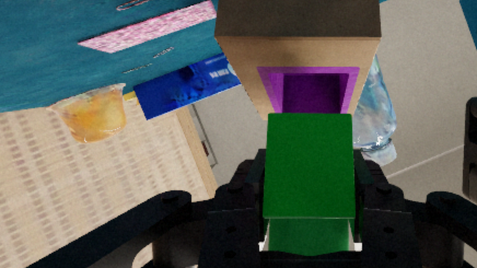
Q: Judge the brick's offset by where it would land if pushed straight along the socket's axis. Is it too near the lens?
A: Yes

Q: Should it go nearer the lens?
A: No

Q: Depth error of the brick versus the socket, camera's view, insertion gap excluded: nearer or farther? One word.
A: nearer
